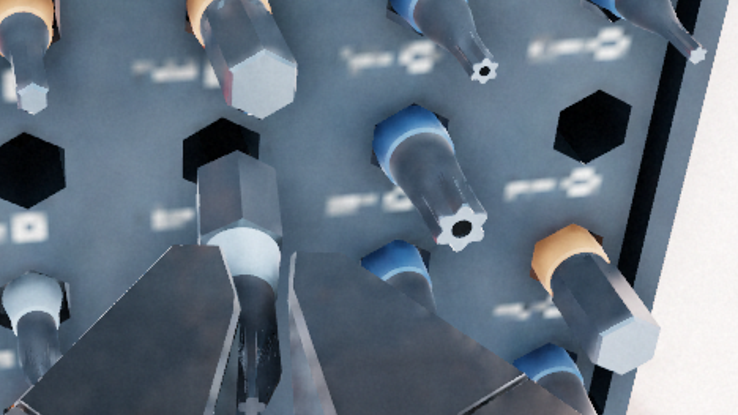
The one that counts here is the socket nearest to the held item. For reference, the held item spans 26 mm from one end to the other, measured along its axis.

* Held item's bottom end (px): (235, 181)
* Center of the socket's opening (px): (221, 155)
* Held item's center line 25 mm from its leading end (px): (251, 400)
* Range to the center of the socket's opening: 13.0 cm
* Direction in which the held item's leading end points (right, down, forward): [0.01, -0.62, 0.78]
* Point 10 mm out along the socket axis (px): (244, 215)
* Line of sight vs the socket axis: 33 degrees
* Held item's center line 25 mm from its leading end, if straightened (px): (308, 373)
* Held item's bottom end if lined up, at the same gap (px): (247, 224)
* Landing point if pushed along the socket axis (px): (209, 114)

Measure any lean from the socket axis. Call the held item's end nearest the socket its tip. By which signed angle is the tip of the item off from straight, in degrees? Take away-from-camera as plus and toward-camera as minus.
-2°

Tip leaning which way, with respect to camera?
Toward the camera.

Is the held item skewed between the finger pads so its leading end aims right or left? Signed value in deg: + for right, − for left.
-1

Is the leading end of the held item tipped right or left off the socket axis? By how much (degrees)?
Right, 10 degrees

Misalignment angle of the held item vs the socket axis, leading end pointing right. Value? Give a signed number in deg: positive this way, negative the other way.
+10

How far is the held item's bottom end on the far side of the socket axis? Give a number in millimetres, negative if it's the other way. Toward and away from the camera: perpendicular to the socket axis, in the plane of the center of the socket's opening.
-4.6

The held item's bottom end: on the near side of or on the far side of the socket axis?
Near side
